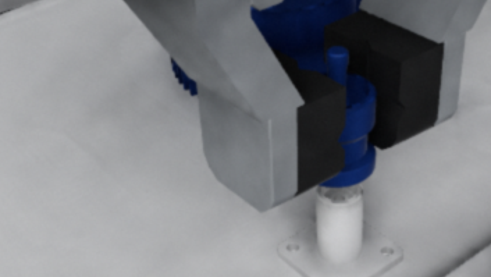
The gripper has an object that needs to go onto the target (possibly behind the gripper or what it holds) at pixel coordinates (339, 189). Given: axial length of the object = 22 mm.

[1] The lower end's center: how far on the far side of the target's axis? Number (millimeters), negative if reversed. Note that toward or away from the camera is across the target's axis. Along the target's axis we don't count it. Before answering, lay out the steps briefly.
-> Lower end at (334, 164), target at (339, 189)
Gap along the axis ≈ 7.4 mm
Pushed straight on, it lands at (334, 198)
Its miss has a component of 8.9 px nearer to the camera
Scale that way ≈ 3.74 px/mm
Offset = 8.9 / 3.74 = 2.4 mm
Answer: -2.4
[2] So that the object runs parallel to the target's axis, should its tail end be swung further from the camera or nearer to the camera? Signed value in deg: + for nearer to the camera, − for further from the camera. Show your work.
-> If it were straight, the object would be seen about 51° from end-on
It's seen about 54° from end-on
Its tail end leans 54 - 51 = 3° further from the camera, so its lower end points nearer to the camera
Answer: 3
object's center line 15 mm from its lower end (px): (336, 87)
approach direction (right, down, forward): [0.08, 0.78, 0.62]
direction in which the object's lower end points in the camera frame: [0.04, 0.81, 0.58]
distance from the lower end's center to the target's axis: 2.5 mm
